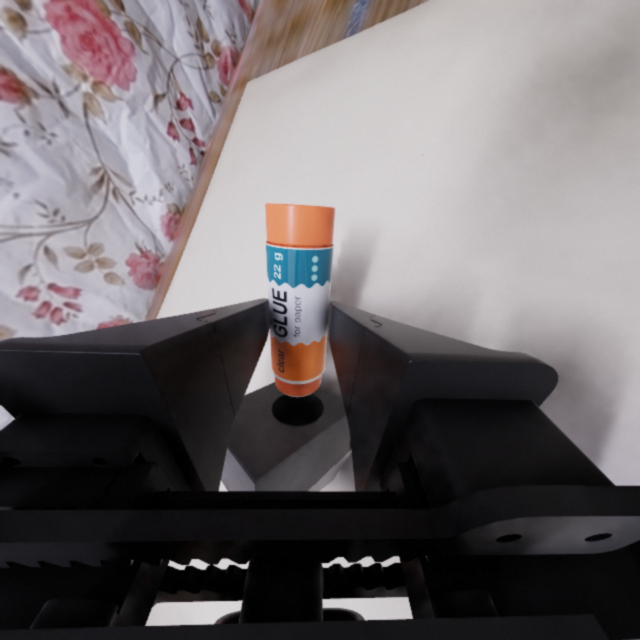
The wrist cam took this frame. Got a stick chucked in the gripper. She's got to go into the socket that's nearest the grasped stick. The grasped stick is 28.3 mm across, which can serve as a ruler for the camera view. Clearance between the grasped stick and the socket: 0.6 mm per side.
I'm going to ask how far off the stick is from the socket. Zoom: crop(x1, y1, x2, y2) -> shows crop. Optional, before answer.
crop(110, 220, 420, 530)
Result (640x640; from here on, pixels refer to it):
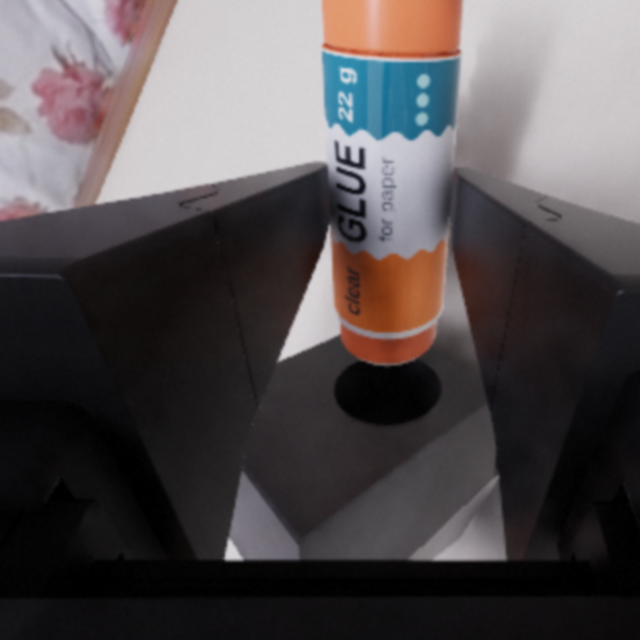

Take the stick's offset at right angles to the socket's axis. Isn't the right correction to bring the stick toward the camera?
Yes

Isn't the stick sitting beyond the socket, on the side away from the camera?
Yes

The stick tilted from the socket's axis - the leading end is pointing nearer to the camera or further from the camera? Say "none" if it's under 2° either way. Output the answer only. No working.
Further

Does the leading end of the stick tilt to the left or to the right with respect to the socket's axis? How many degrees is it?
0°

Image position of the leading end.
[388, 336]

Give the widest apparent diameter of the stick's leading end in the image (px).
87

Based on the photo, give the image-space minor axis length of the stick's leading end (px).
59

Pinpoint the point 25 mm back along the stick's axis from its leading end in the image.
[389, 257]

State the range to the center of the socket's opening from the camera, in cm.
14.0 cm

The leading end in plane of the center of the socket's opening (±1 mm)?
No

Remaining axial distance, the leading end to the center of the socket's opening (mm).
14 mm

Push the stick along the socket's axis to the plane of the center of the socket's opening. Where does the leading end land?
[387, 381]
